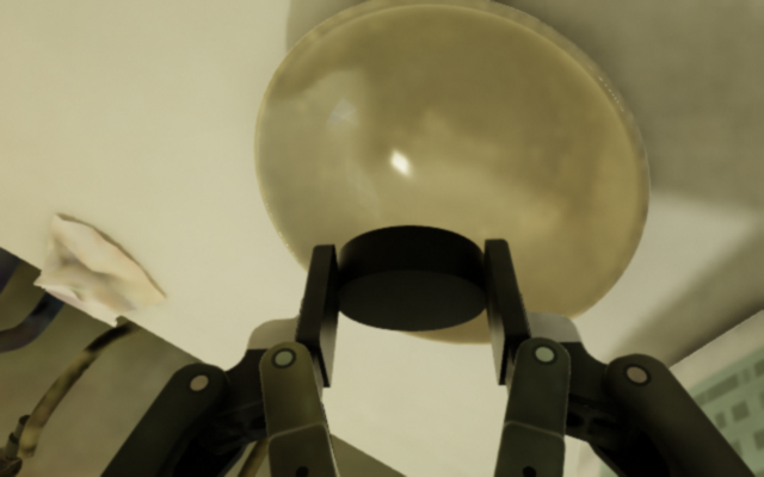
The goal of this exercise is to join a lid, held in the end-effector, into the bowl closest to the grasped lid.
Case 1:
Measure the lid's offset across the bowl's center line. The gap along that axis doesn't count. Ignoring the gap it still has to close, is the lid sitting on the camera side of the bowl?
No
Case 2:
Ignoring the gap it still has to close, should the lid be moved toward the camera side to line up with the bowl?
Yes
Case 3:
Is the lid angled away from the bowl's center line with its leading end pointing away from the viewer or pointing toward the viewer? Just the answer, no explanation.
Toward
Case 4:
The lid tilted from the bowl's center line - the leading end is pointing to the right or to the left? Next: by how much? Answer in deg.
Left, 19 degrees
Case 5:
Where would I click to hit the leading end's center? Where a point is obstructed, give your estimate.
[410, 263]
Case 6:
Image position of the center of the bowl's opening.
[430, 208]
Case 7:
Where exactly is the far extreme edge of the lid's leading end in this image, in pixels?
[392, 293]
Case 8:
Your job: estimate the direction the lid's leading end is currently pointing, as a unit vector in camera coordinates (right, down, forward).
[0.03, -0.86, 0.51]
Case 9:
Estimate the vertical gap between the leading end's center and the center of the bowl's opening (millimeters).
22 mm
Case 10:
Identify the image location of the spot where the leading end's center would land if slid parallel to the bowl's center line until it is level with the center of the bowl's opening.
[425, 224]
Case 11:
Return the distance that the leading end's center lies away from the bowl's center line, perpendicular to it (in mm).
8 mm
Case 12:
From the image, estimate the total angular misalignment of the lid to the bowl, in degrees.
25 degrees
